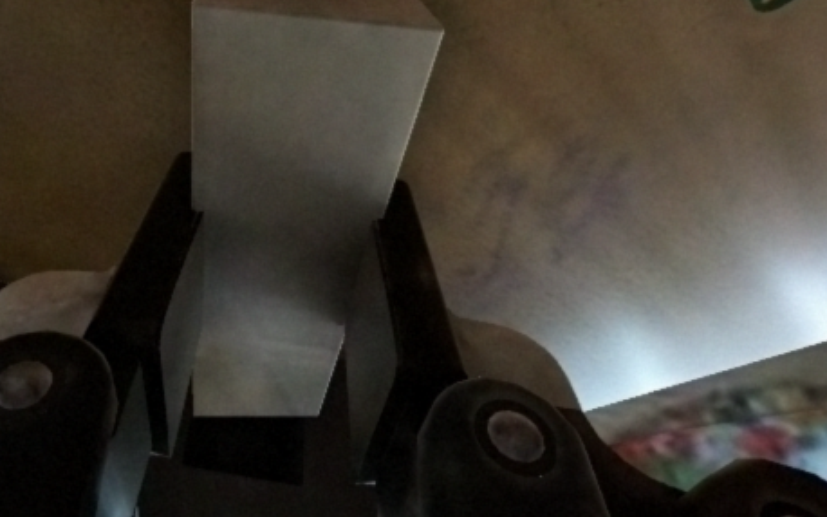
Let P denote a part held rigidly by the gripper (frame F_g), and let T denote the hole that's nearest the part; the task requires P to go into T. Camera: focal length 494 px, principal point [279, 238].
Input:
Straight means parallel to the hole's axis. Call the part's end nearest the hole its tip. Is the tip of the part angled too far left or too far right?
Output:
Too far right
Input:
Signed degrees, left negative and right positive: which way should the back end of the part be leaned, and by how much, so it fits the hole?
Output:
+11°
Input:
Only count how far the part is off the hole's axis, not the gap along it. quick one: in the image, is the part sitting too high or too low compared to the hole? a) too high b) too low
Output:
a
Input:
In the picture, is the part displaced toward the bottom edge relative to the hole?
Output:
No
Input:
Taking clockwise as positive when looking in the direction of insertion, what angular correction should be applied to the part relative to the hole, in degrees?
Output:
7°
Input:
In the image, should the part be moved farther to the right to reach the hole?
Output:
Yes
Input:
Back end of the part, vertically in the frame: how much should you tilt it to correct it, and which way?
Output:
5°, down
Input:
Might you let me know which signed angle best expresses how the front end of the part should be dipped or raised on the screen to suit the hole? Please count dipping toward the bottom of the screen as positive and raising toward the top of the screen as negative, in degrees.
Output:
-5°
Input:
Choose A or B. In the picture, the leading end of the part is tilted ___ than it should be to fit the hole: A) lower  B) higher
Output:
A
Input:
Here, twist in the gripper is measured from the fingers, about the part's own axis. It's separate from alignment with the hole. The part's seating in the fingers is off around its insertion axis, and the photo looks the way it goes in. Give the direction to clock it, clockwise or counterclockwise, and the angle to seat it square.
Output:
clockwise, 8°
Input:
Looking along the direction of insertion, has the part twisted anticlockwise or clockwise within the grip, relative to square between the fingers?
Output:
anticlockwise
